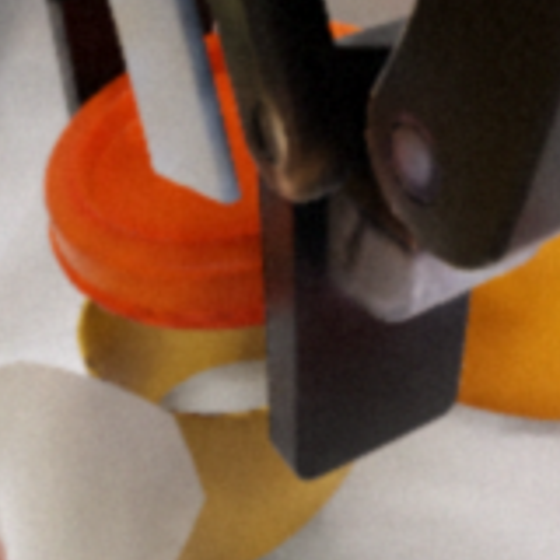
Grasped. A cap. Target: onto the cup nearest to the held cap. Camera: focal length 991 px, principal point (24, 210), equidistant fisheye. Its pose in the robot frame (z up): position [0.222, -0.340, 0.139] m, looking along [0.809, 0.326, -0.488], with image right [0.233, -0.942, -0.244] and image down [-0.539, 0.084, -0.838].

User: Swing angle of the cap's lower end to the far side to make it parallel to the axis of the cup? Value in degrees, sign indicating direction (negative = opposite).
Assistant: -5
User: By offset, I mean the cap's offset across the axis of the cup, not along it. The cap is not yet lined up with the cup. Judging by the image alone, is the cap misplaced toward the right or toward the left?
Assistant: Toward the right
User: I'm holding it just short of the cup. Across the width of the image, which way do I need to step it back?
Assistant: To the left.
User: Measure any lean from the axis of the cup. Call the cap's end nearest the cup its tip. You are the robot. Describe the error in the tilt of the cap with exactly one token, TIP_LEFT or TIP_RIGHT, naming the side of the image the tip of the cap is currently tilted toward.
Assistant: TIP_RIGHT
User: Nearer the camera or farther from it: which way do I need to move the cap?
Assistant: Farther from it.
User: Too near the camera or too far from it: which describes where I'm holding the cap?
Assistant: Too near the camera.
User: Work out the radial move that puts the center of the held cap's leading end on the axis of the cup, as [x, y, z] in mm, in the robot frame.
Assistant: [4.3, 5.6, 0.0]
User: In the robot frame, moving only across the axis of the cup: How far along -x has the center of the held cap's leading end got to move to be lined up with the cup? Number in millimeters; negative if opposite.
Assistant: -4.3
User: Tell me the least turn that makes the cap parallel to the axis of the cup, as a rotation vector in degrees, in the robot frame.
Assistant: [5, 5, 0]
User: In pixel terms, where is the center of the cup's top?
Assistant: (232, 301)
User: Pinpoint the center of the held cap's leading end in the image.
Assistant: (251, 176)
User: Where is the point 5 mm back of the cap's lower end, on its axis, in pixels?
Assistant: (241, 143)
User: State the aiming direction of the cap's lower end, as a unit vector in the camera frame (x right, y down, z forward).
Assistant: [0.35, 0.77, 0.53]
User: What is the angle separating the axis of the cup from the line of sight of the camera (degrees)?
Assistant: 53
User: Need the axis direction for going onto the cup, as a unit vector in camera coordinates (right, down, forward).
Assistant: [0.24, 0.84, 0.49]
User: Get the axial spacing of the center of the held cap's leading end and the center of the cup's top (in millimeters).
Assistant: 22.3
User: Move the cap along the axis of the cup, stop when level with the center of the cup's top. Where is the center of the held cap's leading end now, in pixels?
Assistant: (271, 318)
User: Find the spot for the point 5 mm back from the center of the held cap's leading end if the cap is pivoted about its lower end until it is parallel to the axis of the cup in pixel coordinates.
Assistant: (245, 140)
